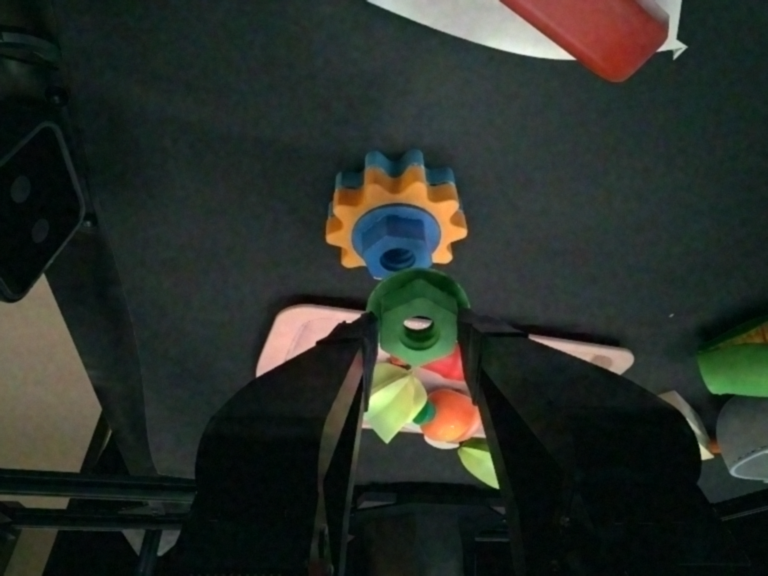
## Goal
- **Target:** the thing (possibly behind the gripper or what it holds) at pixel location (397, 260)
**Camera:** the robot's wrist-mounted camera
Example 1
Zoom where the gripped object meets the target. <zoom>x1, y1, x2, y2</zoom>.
<zoom>310, 220, 480, 390</zoom>
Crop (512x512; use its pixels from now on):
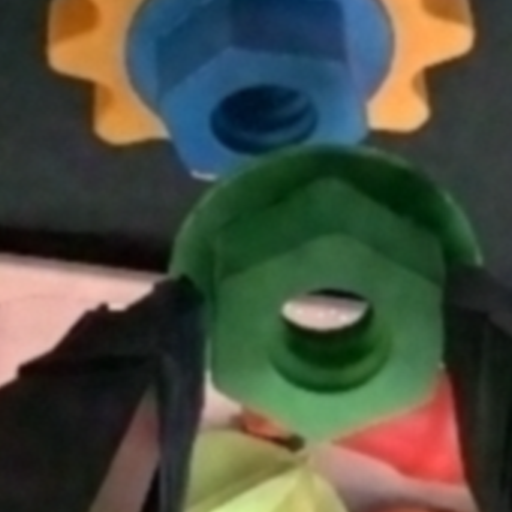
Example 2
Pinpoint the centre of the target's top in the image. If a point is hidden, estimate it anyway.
(264, 122)
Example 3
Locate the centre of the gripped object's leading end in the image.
(324, 278)
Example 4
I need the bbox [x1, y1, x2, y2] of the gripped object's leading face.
[170, 141, 479, 401]
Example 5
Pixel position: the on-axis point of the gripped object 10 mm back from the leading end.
(327, 329)
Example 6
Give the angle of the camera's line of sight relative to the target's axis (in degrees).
49 degrees
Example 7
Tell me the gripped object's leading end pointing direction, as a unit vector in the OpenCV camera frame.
[0.03, -0.49, 0.87]
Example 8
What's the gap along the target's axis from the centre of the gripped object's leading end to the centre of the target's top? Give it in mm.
24 mm
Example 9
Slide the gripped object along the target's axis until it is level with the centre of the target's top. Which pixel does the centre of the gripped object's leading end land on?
(309, 117)
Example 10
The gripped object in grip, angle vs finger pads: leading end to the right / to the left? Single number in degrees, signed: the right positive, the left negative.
1
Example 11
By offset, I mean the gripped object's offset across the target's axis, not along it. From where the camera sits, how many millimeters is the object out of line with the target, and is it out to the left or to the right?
6 mm, to the right
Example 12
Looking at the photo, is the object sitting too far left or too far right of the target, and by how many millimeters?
Too far right, 6 mm
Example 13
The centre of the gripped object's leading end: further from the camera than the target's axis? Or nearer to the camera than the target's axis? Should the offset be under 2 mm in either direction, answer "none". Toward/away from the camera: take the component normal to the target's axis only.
none
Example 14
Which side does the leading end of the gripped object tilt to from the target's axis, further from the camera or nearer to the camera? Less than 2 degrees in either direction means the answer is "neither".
further
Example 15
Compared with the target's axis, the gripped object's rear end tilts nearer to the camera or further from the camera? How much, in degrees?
nearer, 23 degrees
